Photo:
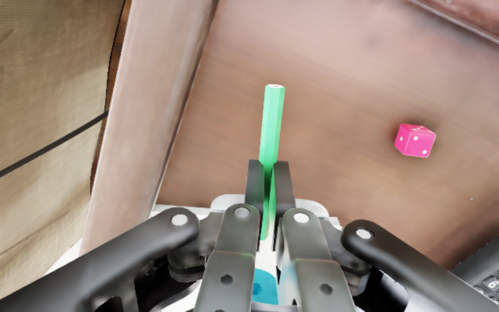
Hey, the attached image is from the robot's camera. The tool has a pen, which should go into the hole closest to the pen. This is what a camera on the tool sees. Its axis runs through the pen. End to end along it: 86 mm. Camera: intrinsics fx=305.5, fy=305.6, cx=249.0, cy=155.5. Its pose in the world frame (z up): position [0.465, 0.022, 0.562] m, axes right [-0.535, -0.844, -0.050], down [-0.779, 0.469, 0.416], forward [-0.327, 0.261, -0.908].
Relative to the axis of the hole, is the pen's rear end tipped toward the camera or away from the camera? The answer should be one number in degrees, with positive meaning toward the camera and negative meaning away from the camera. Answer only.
-1
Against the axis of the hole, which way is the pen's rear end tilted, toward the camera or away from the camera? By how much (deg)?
Away, 1°
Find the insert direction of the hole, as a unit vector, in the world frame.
[-0.80, 0.60, 0.00]
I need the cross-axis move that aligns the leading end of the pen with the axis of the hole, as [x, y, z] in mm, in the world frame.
[0.1, 0.2, 1.7]
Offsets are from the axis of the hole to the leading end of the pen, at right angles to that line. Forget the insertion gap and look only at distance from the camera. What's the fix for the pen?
Move it toward the camera.
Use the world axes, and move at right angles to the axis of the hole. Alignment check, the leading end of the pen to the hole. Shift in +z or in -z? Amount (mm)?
+z, 1.7 mm
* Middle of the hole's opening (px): [254, 288]
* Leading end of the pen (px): [258, 253]
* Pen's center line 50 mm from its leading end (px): [267, 166]
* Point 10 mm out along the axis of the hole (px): [255, 275]
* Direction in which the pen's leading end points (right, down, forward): [-0.07, 0.91, 0.40]
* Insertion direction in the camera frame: [-0.07, 0.91, 0.42]
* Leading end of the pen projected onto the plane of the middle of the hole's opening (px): [254, 286]
